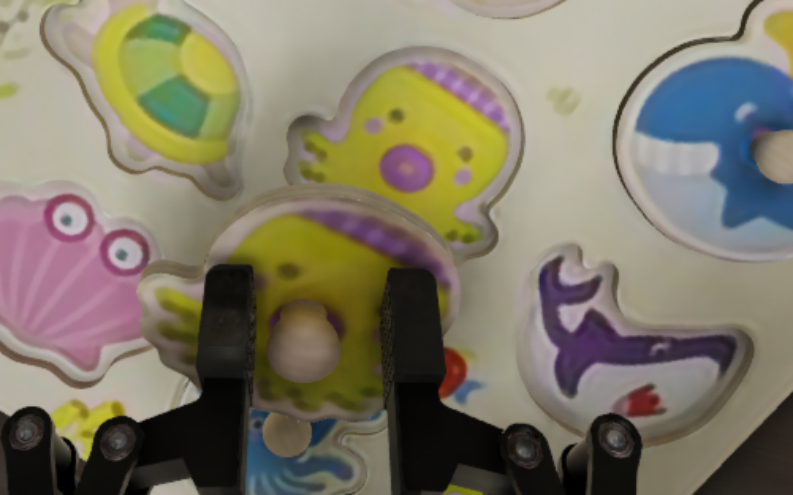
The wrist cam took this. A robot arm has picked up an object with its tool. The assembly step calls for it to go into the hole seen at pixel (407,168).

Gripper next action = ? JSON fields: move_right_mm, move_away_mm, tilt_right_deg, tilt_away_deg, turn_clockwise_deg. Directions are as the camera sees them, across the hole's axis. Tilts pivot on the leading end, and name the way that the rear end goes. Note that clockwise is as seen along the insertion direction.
{"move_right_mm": 27.7, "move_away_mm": -8.0, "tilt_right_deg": 3, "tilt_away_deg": -18, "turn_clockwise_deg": 0}

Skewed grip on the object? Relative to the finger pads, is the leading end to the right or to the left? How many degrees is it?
0.1° left
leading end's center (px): (302, 312)
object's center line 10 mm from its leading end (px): (302, 354)
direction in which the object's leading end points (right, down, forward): [0.01, -0.52, 0.85]
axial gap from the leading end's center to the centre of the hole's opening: 50 mm
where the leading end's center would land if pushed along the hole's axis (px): (304, 216)
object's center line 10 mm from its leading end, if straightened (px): (301, 340)
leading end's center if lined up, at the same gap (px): (442, 249)
